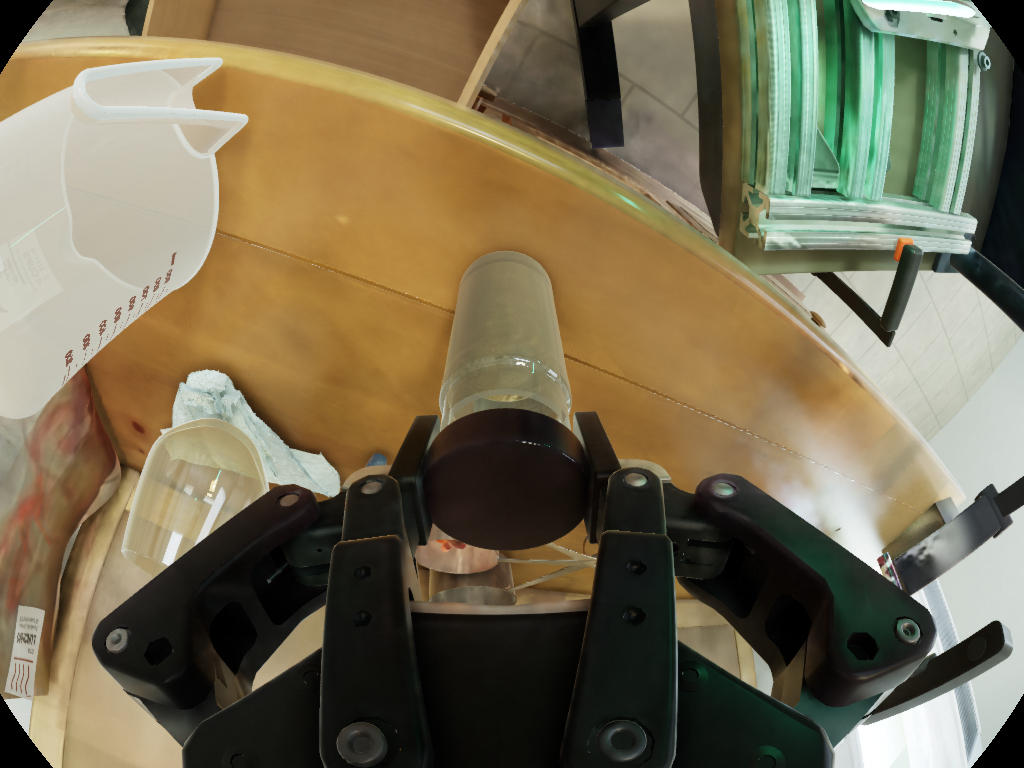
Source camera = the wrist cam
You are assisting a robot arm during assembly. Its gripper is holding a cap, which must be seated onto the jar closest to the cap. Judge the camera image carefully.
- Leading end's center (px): (506, 471)
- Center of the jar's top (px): (505, 436)
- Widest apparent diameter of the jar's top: 130 px
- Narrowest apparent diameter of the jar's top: 84 px
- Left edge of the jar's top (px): (440, 436)
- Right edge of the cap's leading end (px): (586, 470)
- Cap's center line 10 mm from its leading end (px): (506, 499)
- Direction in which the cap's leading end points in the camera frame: [-0.01, -0.55, 0.83]
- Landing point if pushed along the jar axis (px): (506, 436)

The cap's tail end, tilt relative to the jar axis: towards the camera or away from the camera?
Towards

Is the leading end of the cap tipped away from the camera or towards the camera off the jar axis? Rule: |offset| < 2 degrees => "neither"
Away

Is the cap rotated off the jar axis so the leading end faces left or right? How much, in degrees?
1 degree right
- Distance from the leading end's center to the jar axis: 0.2 mm
